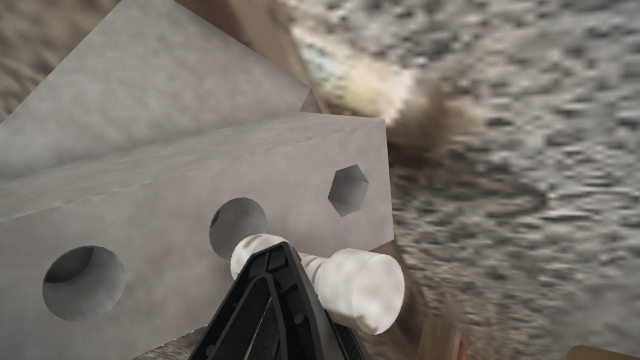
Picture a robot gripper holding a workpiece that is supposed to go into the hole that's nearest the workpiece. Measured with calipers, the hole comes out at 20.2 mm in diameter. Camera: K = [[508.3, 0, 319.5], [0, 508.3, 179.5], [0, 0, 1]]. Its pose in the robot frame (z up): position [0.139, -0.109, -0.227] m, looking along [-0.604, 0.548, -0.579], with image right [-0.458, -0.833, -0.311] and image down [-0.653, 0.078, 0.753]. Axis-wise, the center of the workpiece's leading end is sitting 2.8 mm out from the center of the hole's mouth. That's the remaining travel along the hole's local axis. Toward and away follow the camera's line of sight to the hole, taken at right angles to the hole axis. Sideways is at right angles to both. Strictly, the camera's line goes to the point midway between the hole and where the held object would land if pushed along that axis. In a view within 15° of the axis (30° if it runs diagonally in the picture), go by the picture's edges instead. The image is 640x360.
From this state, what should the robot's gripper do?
Tilt the workpiece's tail end 8.2 degrees down in the image, pivoting on its leading end. Move the workpiece 7 mm up in the image and 8 mm toward the camera. Then push it straight in.
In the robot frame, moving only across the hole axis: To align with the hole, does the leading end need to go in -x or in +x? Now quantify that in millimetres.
10 mm +x
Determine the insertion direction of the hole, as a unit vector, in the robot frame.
[-0.09, 0.92, -0.37]
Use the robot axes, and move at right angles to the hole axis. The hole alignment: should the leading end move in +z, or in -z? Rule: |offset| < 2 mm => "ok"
-z
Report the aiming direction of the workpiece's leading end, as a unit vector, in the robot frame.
[-0.11, 0.96, -0.24]
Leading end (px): (252, 262)
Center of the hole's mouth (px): (239, 229)
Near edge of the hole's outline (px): (213, 216)
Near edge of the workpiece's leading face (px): (232, 252)
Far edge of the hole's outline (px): (262, 241)
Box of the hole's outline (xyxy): [209, 197, 267, 261]
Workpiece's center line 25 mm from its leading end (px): (305, 275)
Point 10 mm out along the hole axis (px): (255, 237)
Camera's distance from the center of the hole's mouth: 16.0 cm
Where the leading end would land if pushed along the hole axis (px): (248, 259)
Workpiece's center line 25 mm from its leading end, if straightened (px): (299, 287)
